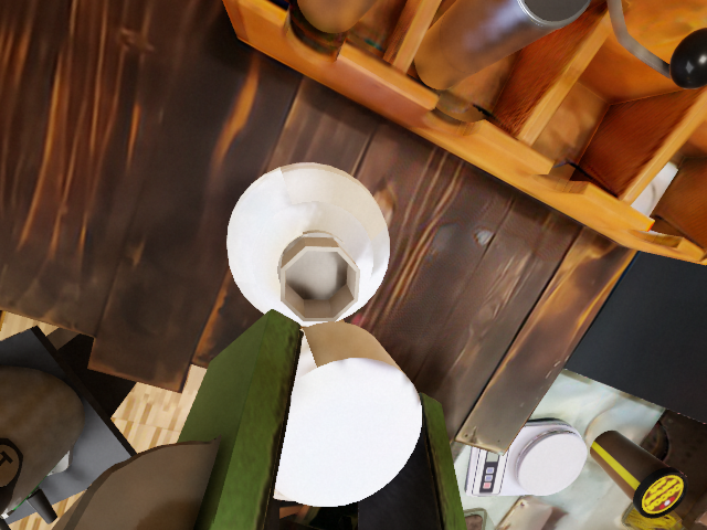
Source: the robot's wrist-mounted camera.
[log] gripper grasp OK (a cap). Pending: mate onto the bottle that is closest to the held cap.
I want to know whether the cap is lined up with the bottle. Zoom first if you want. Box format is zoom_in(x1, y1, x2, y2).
zoom_in(160, 160, 500, 500)
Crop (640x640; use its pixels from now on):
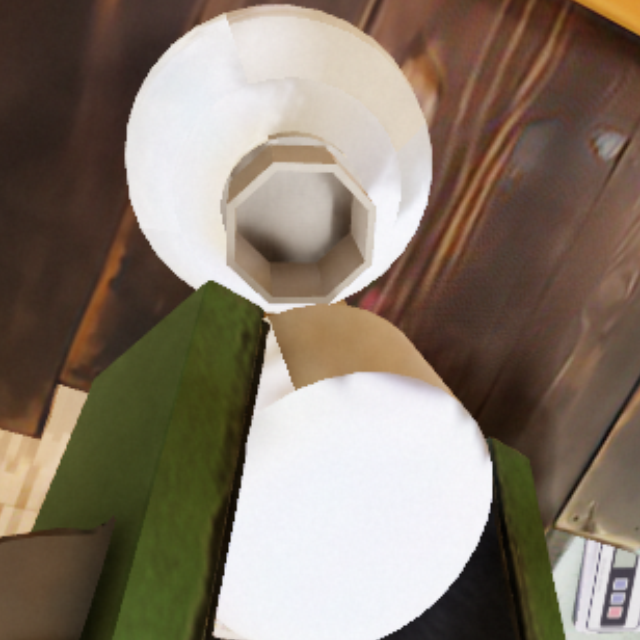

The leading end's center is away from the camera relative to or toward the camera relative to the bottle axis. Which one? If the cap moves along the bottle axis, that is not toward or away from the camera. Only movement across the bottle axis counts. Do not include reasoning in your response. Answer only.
away

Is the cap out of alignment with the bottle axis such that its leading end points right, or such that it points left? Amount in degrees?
left, 7 degrees

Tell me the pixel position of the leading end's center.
(313, 421)

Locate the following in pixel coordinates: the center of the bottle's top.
(301, 235)

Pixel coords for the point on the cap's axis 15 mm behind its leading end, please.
(342, 496)

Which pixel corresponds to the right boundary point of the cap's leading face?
(428, 384)

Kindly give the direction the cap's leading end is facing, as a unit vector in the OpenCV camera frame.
[-0.28, -0.22, 0.93]

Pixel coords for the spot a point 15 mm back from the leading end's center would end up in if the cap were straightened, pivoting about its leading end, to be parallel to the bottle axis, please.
(327, 502)

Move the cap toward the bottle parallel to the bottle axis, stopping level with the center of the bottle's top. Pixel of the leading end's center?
(296, 316)
